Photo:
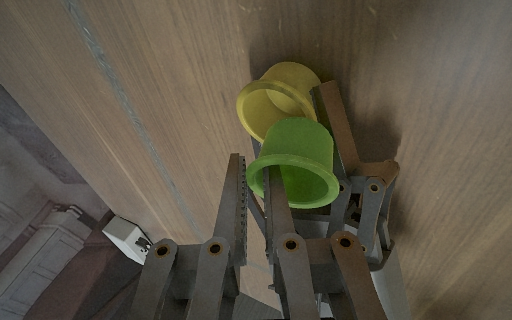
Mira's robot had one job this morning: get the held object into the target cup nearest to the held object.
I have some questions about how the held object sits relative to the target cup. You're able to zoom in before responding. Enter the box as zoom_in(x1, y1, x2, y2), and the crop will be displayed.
zoom_in(180, 0, 400, 220)
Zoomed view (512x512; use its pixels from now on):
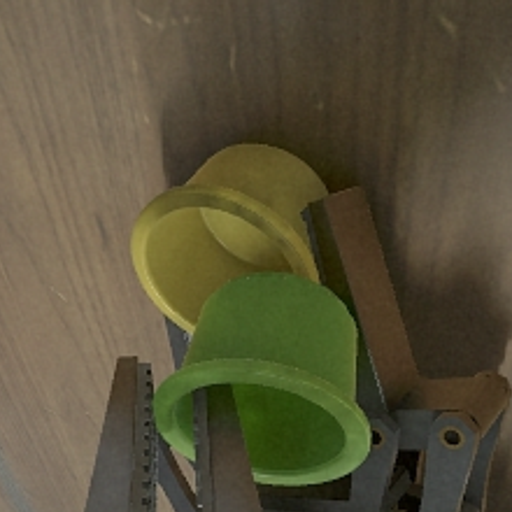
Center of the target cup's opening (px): (218,279)
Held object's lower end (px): (278,320)
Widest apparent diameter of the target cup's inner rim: 168 px
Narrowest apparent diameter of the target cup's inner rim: 114 px
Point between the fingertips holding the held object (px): (173,400)
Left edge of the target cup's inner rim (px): (146,237)
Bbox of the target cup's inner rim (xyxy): [144, 208, 298, 341]
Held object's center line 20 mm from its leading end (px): (266,384)
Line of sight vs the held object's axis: 51°
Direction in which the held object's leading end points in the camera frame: [0.23, -0.81, 0.54]
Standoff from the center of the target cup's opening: 6.9 mm
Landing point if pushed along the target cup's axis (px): (288,302)
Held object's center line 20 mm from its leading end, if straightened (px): (248,375)
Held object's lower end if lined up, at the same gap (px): (207,296)
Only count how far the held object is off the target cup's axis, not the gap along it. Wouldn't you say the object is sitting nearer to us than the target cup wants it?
Yes
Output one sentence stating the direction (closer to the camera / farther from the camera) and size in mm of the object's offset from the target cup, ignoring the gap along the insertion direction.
The object is 6.0 mm closer to the camera.
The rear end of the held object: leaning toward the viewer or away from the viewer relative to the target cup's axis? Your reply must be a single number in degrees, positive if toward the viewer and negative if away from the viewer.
-1
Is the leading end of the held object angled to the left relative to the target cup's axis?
Yes
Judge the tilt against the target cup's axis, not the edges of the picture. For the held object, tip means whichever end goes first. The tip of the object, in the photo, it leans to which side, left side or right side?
left
